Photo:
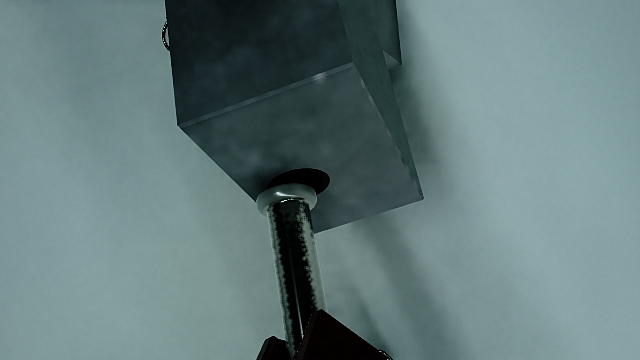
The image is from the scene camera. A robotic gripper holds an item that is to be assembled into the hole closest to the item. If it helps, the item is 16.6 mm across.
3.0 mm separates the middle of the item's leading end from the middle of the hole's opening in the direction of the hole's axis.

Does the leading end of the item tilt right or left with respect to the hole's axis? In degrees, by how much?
1 degree right

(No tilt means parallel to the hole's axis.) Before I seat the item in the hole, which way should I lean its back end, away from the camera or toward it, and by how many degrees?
Toward the camera, by 3 degrees.

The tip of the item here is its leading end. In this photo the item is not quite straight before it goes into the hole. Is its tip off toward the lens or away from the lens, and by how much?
Toward the lens, 3°

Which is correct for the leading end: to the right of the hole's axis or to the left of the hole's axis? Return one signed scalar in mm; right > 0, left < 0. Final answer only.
-4.0

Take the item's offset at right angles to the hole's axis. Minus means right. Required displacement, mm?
-4.0 mm

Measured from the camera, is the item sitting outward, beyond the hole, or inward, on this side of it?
Inward
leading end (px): (285, 195)
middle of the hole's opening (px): (298, 185)
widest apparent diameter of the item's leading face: 60 px
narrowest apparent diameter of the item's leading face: 25 px
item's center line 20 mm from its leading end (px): (296, 263)
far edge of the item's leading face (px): (288, 207)
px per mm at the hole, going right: 3.6
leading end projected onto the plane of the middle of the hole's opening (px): (284, 186)
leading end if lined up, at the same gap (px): (300, 194)
